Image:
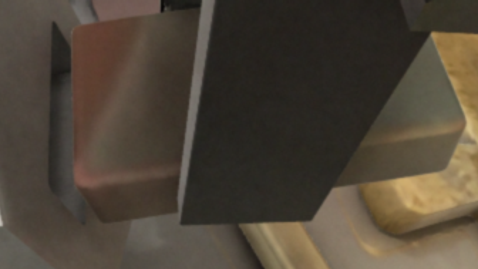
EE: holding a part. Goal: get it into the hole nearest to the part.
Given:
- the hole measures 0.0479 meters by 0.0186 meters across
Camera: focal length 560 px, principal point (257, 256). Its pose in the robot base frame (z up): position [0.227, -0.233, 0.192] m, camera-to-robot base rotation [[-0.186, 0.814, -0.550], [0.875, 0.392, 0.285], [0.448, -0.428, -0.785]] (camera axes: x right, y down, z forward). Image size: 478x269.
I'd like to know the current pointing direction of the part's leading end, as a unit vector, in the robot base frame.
[0.31, -0.80, -0.51]

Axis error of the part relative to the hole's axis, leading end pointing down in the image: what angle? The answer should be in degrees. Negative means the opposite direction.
-3

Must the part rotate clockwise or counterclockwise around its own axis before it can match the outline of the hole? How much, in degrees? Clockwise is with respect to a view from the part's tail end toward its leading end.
0°

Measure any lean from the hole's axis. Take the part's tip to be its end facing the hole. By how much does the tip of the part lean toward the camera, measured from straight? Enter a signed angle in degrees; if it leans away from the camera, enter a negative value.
3°

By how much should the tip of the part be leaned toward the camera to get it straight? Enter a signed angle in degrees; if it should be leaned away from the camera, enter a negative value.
-3°

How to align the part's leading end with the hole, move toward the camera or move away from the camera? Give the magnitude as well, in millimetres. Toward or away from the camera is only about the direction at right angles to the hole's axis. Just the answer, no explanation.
toward, 1.1 mm

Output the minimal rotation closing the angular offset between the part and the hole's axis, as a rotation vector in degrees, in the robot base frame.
[4, 2, 0]

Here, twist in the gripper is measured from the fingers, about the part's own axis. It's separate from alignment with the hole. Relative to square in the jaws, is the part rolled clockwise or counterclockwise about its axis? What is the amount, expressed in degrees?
clockwise, 2°

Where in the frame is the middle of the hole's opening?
(68, 120)

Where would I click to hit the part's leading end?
(82, 123)

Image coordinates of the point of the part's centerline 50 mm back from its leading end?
(291, 90)

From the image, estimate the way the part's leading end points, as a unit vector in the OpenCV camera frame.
[-0.99, 0.15, 0.00]

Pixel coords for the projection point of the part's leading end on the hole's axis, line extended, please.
(79, 118)

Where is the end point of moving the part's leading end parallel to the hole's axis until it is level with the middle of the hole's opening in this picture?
(71, 125)
